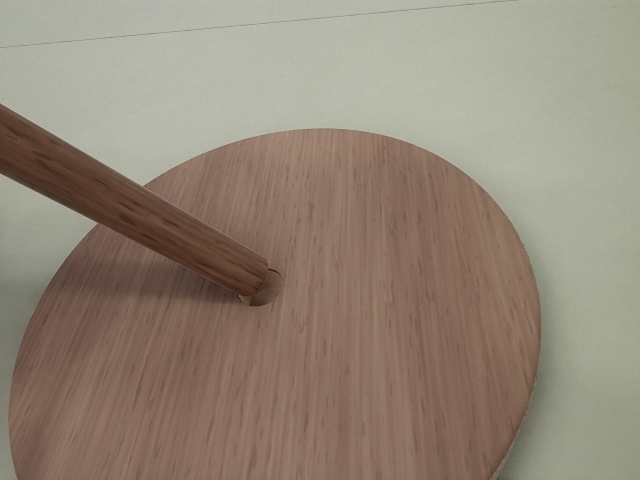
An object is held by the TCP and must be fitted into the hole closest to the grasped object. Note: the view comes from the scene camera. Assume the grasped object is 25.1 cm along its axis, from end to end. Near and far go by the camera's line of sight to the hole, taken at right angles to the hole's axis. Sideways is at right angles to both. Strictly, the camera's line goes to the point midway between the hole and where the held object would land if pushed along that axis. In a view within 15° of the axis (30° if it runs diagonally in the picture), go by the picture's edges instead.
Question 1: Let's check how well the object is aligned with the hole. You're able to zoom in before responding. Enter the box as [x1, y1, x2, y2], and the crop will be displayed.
[140, 180, 340, 380]
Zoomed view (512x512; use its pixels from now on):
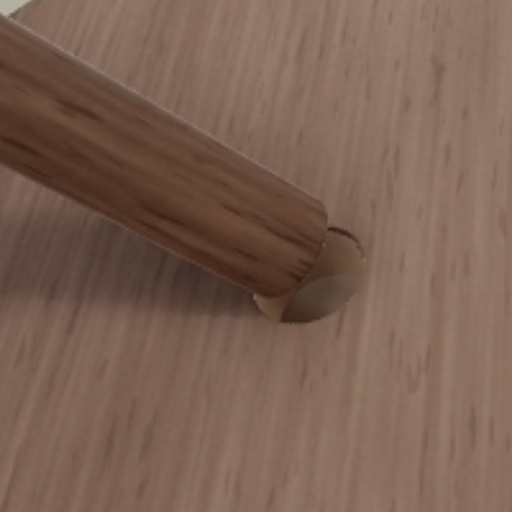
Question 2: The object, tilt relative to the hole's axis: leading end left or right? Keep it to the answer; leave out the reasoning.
Right
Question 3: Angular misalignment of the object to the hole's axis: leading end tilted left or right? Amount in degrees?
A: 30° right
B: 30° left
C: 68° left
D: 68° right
A
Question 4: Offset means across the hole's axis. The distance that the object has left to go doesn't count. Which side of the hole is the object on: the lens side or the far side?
the lens side
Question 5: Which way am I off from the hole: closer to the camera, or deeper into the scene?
Closer to the camera.
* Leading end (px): (294, 249)
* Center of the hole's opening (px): (306, 271)
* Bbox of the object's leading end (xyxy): [258, 198, 331, 301]
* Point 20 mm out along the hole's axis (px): (247, 155)
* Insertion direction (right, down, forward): [0.19, 0.64, 0.74]
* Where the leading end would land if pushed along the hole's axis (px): (307, 276)
